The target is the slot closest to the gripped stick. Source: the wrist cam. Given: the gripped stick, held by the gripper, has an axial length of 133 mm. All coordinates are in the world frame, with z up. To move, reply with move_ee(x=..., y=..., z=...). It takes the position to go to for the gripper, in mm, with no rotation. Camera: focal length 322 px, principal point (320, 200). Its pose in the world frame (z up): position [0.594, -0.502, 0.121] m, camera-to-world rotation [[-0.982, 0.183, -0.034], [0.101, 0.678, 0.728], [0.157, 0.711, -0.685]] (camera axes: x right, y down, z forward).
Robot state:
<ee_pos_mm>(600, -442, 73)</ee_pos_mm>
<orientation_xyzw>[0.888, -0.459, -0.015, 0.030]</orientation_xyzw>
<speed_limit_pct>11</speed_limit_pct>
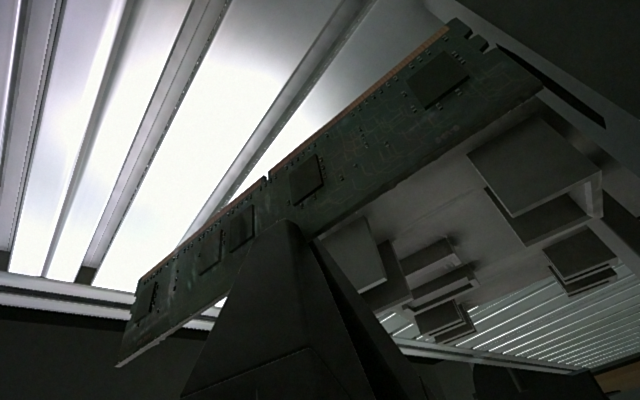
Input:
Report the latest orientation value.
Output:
[0.888, -0.459, -0.015, 0.030]

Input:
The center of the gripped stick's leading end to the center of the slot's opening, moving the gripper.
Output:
move_ee(x=591, y=-436, z=78)

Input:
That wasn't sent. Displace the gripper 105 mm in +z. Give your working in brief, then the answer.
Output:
Now at (600, -442, 73)
Move by (0, 0, 105)
x: 600 + 0 = 600
y: -442 + 0 = -442
z: 73 + 105 = 178
So: move_ee(x=600, y=-442, z=178)
